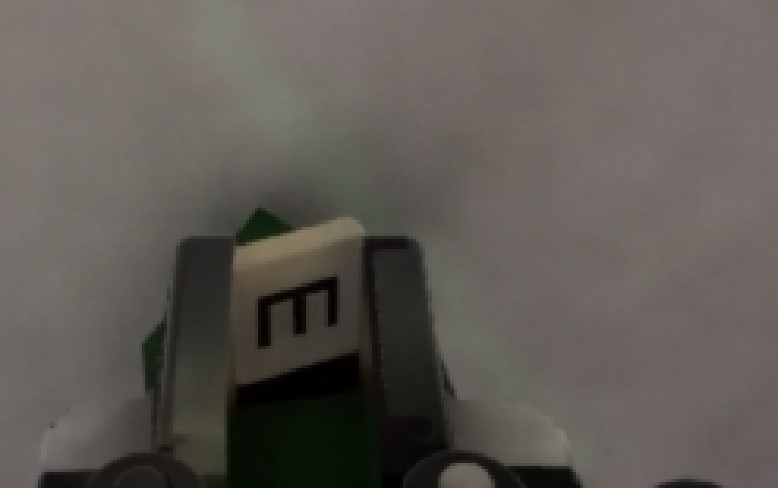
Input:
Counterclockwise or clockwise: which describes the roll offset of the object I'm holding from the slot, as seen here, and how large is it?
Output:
Counterclockwise, 14.9°.
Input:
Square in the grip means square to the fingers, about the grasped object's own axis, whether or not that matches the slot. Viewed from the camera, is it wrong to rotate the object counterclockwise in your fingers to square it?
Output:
Yes
